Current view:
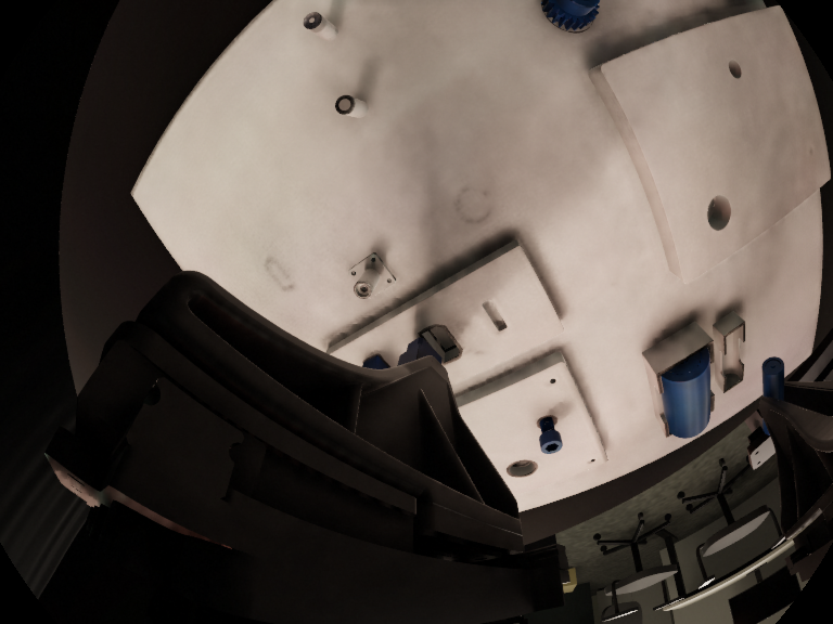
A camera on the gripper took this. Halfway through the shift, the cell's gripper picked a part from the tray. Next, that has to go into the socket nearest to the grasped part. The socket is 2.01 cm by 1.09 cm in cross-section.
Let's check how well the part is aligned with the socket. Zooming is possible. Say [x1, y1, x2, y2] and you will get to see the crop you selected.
[360, 280, 480, 400]
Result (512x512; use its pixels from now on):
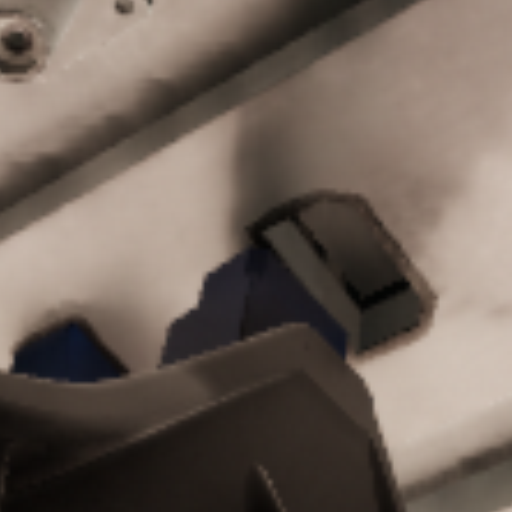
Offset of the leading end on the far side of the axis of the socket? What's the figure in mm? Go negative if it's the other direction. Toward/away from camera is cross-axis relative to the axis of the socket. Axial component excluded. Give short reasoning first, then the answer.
Leading end at (281, 309), socket at (349, 275)
Gap along the axis ≈ 4.0 mm
Pushed straight in, it lands at (284, 289)
Its miss has a component of 21.4 px to the far side
Scale that way ≈ 7.23 px/mm
Offset = 21.4 / 7.23 = 3.0 mm
Answer: 3.0
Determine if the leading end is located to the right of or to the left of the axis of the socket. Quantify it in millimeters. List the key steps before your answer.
Leading end at (281, 309), socket at (349, 275)
Gap along the axis ≈ 4.0 mm
Pushed straight in, it lands at (284, 289)
Its miss has a component of 63.5 px left
Scale that way ≈ 8.8 px/mm
Offset = 63.5 / 8.8 = 7.2 mm
Answer: left, 7.2 mm
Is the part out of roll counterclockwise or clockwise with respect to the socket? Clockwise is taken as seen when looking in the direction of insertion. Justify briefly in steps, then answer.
Across its leading end, its midline runs from (231, 257) to (328, 358)
Matched to the socket, that would run from (237, 254) to (323, 361)
So it's rolled about 5° counterclockwise
Answer: counterclockwise
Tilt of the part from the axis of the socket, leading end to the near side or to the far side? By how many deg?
0°
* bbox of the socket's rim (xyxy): [263, 202, 424, 351]
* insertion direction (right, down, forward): [0.12, -0.48, 0.87]
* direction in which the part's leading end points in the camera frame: [0.11, -0.48, 0.87]
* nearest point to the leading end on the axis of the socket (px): (348, 296)
